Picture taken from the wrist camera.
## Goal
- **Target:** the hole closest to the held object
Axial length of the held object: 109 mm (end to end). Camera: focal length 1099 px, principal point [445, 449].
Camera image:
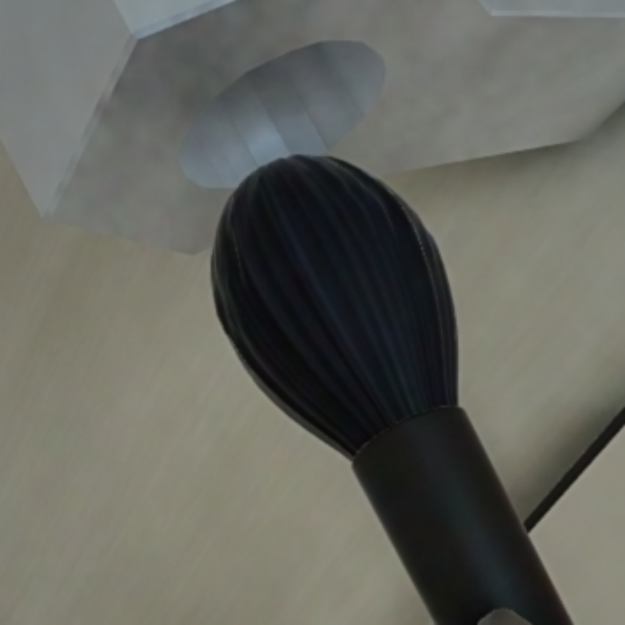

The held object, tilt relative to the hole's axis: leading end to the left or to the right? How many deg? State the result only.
right, 1°

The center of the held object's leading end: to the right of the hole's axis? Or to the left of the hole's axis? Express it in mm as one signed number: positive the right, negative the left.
-5.0

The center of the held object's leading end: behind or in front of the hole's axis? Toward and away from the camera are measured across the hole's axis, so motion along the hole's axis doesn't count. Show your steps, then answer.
Leading end at [272, 178], hole at [285, 119]
Gap along the axis ≈ 4.9 mm
Pushed straight in, it lands at [254, 146]
Its miss has a component of 8.2 px away from the viewer
Scale that way ≈ 3.75 px/mm
Offset = 8.2 / 3.75 = 2.2 mm
=> behind

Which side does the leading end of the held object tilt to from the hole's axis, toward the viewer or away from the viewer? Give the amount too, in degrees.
away, 8°

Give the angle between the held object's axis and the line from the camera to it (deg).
58°

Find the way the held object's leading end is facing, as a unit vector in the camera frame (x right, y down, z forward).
[-0.45, -0.85, 0.28]

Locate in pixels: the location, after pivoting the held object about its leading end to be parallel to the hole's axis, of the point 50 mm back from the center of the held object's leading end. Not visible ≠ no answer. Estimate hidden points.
[469, 532]
